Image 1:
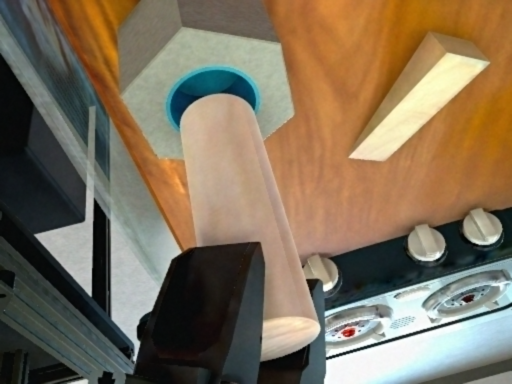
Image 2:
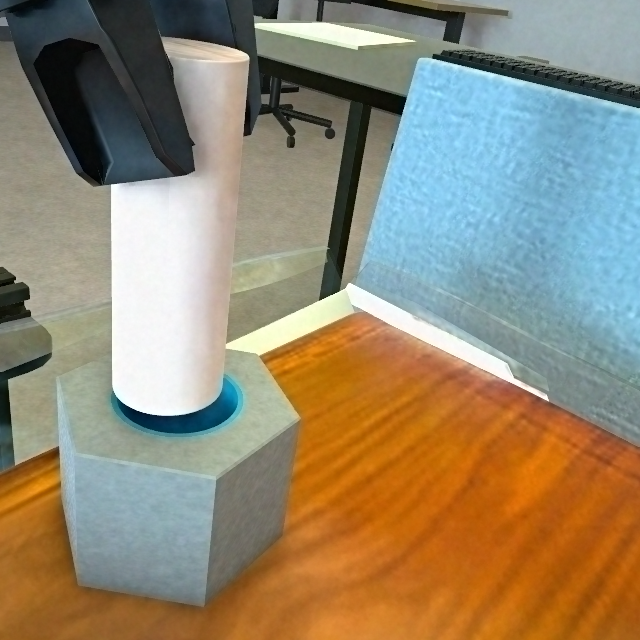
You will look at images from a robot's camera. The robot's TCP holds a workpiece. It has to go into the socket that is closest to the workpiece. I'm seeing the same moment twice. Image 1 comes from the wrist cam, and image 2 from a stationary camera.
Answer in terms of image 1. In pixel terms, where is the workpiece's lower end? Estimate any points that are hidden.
(217, 123)

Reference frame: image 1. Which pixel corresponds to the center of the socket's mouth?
(213, 106)

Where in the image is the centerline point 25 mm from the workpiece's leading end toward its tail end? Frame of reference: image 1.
(228, 170)

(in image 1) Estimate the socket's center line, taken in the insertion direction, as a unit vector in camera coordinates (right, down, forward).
[-0.21, -0.76, 0.61]

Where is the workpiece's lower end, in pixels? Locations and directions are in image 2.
(168, 384)

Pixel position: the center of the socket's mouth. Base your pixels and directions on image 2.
(178, 396)

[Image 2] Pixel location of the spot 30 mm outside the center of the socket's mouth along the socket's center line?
(183, 303)

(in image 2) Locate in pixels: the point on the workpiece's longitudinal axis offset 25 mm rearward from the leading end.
(171, 304)

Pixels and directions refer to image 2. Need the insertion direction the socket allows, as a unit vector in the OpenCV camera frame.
[-0.14, 0.87, 0.47]

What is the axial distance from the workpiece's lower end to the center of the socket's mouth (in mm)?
5.8

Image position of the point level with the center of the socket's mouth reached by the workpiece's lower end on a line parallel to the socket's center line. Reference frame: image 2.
(167, 401)

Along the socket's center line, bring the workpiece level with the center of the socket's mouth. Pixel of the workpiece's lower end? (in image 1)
(215, 114)

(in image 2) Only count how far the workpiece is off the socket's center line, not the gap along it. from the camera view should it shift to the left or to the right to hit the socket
to the right

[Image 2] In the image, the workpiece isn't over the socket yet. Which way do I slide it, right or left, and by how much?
Right, 3.0 mm

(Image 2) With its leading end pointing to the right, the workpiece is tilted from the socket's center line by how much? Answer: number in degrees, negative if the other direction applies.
0

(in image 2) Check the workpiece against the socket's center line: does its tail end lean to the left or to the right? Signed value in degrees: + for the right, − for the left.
0

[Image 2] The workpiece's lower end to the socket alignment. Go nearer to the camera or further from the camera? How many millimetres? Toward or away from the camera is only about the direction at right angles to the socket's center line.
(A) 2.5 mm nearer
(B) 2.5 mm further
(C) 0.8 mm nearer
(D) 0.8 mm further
B

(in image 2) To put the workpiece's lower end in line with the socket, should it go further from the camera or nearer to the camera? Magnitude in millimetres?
2.5 mm further
